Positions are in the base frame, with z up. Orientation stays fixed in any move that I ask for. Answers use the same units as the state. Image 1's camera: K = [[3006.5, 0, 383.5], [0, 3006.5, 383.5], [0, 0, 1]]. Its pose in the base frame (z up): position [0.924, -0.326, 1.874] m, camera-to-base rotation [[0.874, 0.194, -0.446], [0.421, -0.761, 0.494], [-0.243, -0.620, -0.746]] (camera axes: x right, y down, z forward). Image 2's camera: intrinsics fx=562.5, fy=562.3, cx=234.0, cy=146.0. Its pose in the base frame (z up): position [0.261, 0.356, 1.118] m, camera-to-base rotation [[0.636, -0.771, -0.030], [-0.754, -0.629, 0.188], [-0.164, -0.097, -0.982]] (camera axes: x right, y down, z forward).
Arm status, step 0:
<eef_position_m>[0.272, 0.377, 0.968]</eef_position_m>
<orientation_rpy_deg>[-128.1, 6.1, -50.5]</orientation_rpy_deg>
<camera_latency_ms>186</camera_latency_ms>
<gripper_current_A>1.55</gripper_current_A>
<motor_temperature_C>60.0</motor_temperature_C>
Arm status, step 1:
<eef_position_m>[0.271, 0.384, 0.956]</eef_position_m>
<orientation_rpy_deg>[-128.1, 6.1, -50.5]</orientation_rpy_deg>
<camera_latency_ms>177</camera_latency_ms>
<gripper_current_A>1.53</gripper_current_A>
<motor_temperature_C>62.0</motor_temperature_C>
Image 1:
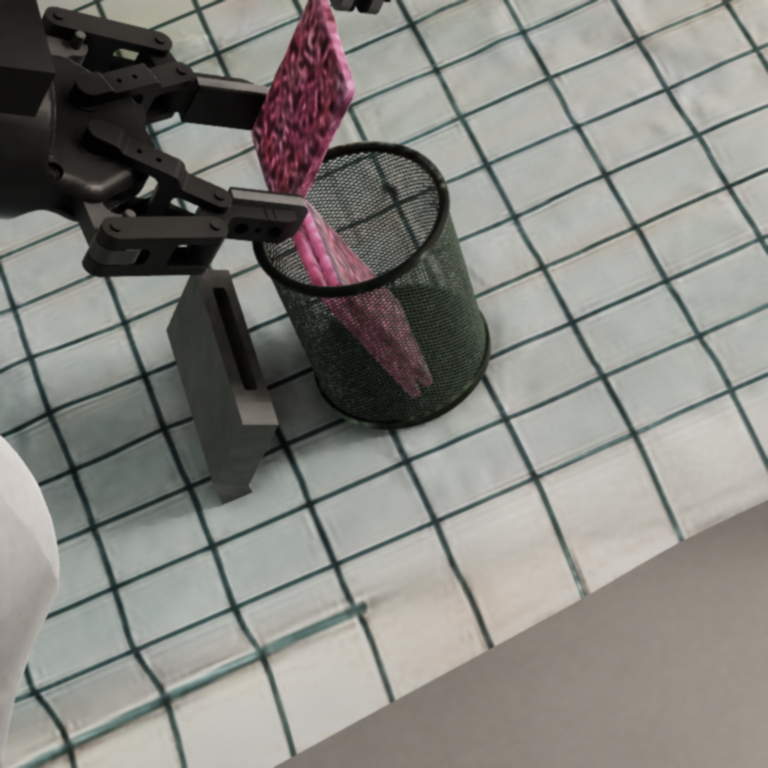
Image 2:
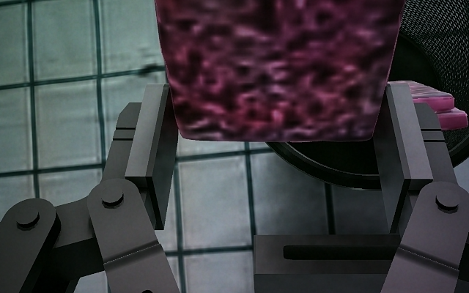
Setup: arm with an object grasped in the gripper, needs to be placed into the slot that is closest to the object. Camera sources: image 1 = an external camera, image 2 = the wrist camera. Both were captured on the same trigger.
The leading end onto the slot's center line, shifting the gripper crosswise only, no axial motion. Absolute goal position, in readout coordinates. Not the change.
[0.290, 0.356, 0.955]

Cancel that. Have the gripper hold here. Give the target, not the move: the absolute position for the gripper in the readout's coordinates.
[0.271, 0.384, 0.956]
